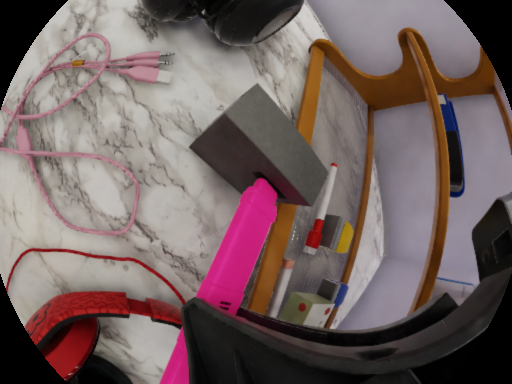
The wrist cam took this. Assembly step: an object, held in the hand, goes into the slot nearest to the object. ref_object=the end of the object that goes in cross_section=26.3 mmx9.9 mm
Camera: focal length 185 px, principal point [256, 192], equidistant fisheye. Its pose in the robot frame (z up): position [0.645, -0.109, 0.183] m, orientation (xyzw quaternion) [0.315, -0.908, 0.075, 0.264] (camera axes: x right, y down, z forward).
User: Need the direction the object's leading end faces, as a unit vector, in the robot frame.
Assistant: [0.09, -0.98, -0.18]
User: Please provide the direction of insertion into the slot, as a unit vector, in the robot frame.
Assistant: [0.00, -1.00, 0.00]
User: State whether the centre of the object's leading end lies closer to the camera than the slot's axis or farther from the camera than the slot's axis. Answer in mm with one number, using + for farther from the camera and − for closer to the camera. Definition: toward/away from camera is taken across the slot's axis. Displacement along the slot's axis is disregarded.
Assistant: -3.1
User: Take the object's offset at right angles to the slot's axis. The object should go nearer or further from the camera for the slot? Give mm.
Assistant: Further, 3.1 mm.
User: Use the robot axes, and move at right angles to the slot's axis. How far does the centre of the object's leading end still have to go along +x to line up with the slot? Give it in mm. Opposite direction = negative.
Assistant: -2.3
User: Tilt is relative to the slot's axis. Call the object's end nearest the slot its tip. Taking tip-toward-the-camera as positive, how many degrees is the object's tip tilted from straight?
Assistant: -7 degrees
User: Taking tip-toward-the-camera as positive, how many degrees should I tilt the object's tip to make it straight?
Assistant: 7 degrees
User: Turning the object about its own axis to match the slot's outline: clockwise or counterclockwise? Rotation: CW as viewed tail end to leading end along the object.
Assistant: Counterclockwise
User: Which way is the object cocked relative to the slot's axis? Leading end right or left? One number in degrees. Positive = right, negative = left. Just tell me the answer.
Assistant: -9
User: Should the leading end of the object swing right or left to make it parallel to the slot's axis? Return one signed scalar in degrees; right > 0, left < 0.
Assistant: 9
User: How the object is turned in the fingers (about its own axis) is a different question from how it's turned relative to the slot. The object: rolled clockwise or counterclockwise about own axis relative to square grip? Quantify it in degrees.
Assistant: 2 degrees counterclockwise
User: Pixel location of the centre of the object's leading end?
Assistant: [268, 185]
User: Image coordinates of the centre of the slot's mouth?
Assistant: [269, 185]
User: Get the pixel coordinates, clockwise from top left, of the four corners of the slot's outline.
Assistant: [251, 172], [260, 171], [287, 199], [277, 198]
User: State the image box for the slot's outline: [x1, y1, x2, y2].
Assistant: [251, 171, 287, 199]
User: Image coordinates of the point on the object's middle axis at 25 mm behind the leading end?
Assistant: [253, 221]
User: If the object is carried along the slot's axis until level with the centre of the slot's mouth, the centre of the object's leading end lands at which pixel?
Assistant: [269, 183]
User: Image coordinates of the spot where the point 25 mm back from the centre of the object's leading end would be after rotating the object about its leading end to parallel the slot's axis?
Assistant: [246, 218]
